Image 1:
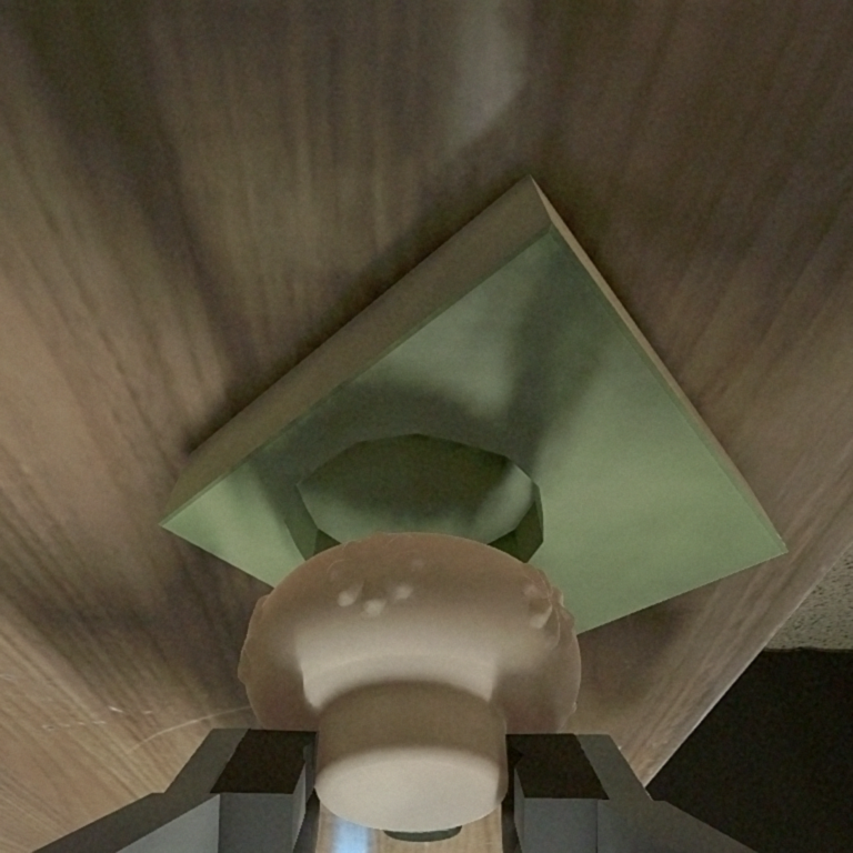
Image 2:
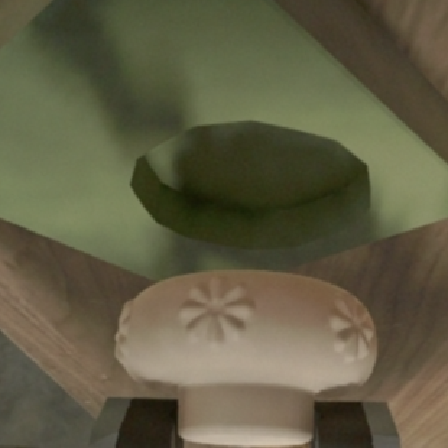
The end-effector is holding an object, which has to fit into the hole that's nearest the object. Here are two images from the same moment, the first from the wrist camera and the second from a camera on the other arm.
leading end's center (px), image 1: [414, 619]
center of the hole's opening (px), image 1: [416, 531]
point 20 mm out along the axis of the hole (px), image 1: [415, 619]
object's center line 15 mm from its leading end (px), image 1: [412, 707]
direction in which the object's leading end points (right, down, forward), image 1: [-0.01, -0.59, 0.81]
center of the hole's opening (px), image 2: [252, 196]
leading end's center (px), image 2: [249, 302]
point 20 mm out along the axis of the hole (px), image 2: [248, 278]
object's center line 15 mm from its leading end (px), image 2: [247, 375]
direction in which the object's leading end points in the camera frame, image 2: [0.03, -0.89, 0.46]
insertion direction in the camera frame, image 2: [0.03, -0.85, 0.53]
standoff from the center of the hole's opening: 23 mm
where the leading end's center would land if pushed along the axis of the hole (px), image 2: [253, 207]
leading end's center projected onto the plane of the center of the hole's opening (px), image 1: [415, 515]
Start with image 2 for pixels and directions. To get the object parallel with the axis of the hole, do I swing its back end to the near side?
yes
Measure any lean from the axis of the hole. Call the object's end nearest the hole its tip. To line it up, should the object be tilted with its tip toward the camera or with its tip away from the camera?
Tilt it 4° with its tip away from the camera.
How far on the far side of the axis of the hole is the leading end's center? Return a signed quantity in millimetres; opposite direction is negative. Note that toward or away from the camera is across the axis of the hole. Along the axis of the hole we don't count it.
5
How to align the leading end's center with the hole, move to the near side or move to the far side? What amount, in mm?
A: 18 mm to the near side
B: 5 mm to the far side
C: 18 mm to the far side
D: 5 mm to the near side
D
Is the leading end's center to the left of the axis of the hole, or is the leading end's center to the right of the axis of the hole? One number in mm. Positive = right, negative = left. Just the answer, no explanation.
0
